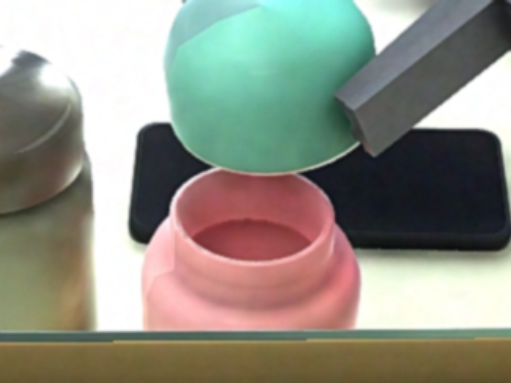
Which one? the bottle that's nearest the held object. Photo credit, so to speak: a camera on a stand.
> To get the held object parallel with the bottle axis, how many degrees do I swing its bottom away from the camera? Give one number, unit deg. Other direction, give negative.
-2

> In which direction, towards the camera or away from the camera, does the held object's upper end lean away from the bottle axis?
towards

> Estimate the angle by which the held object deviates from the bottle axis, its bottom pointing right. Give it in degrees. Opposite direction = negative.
+8

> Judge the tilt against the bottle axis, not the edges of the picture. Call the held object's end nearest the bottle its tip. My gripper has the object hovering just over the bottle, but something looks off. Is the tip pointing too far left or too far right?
Too far right.

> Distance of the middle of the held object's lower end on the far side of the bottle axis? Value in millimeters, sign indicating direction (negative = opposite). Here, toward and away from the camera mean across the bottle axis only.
+25.9

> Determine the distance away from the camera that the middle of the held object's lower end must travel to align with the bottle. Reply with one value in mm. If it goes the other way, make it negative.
-25.9

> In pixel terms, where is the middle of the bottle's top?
(251, 214)

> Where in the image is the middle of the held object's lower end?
(276, 109)

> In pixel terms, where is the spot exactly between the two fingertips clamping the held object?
(251, 90)

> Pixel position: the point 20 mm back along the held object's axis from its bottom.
(269, 59)

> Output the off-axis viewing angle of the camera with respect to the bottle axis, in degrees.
53

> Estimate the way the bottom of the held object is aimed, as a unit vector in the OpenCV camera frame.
[0.10, 0.71, 0.69]

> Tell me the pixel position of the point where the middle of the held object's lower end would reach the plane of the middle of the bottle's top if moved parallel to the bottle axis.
(274, 168)
